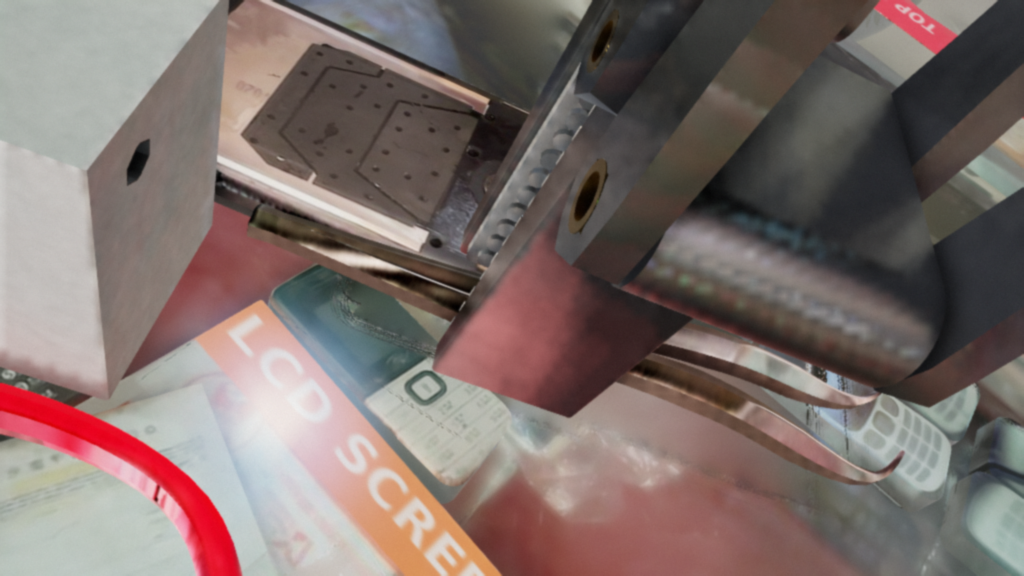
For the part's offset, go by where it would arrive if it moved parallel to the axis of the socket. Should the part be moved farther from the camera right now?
Yes

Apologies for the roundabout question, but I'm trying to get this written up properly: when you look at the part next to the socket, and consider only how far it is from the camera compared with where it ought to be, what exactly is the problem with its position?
It's too close to the camera

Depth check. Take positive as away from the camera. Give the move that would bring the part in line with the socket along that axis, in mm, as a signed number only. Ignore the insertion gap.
+5

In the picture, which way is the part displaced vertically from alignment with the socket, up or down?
Down

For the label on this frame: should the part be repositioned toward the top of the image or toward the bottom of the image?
Top

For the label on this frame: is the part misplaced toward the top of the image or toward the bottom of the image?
Bottom
